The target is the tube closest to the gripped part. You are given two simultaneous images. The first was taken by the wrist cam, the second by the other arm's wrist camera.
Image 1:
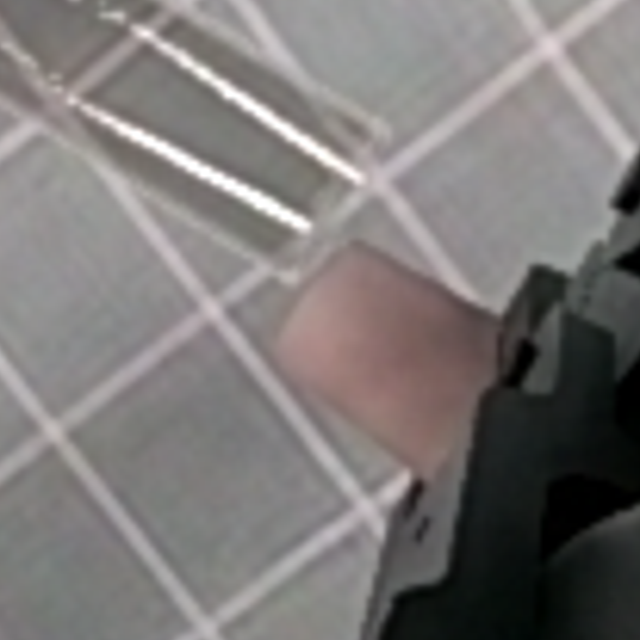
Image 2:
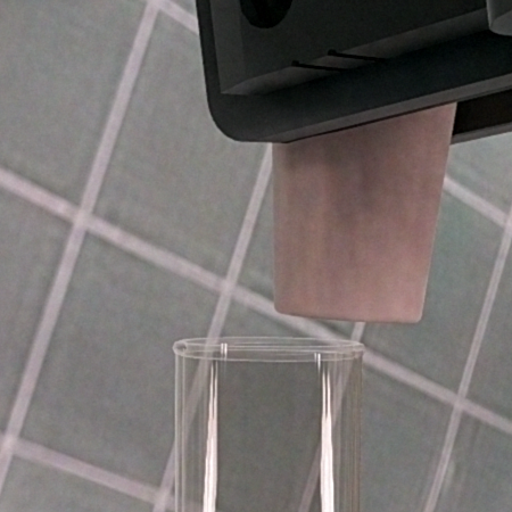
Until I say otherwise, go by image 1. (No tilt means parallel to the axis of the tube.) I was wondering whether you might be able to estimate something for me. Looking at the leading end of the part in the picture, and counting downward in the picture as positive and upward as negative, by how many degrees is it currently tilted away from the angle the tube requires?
-2°
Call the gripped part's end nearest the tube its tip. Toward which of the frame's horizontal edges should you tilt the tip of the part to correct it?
Toward the bottom edge
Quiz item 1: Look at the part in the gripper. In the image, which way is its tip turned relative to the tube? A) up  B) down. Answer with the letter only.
A
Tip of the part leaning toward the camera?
No
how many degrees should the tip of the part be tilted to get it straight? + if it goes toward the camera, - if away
+3°
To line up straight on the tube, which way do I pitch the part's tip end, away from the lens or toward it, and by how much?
Toward the lens, 3°
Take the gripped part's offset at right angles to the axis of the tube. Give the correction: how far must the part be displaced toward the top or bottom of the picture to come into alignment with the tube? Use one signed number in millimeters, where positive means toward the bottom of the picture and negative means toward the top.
-9.5 mm
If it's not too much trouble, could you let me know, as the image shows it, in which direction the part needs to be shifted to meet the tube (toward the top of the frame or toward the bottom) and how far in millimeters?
Toward the top of the frame, 9.5 mm
